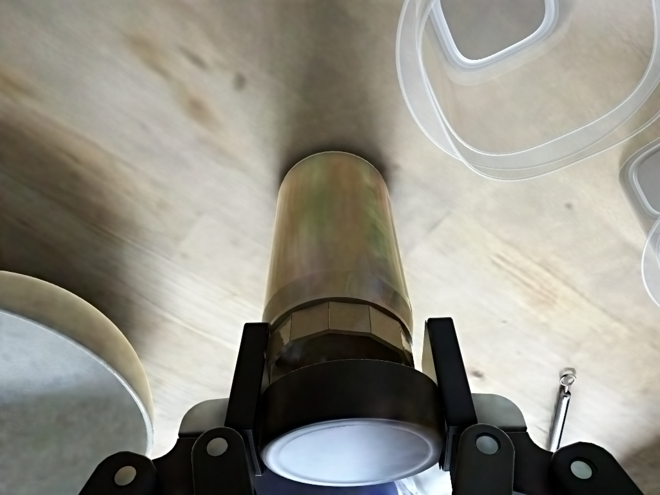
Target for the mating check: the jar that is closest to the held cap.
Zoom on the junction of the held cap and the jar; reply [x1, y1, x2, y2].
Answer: [200, 175, 520, 495]
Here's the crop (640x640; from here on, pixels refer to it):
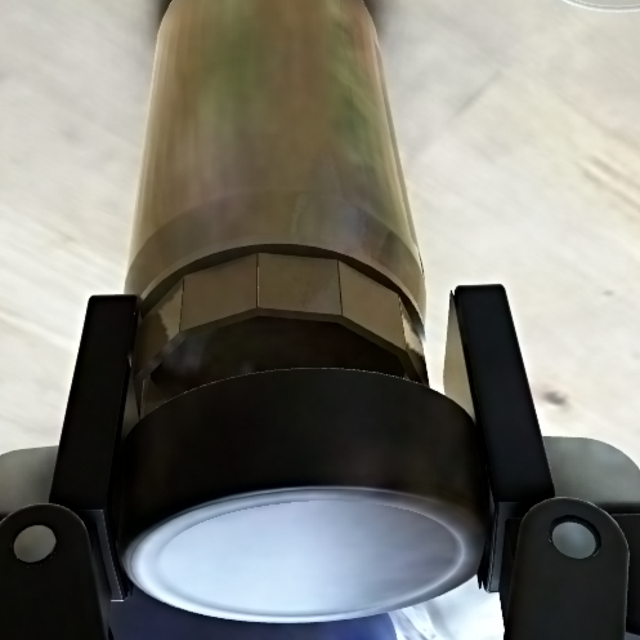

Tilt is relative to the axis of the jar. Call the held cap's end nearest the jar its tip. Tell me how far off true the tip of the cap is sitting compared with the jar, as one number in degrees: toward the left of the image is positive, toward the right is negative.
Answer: 2°

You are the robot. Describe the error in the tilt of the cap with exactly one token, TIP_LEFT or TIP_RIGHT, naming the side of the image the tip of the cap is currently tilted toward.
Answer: TIP_LEFT

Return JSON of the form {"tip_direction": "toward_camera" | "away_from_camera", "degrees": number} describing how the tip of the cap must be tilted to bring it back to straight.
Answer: {"tip_direction": "away_from_camera", "degrees": 12}

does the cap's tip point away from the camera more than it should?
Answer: no

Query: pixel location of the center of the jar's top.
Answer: (277, 419)

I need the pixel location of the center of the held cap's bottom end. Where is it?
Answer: (300, 453)

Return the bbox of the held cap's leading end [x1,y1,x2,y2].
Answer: [122, 358, 478, 527]

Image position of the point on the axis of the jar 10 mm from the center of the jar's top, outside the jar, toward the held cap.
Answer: (278, 478)

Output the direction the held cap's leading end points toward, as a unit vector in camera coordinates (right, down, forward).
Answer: [-0.03, -0.73, 0.68]

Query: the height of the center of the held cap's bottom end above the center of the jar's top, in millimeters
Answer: 5.9

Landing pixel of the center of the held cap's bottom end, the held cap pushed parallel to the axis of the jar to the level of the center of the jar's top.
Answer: (299, 419)
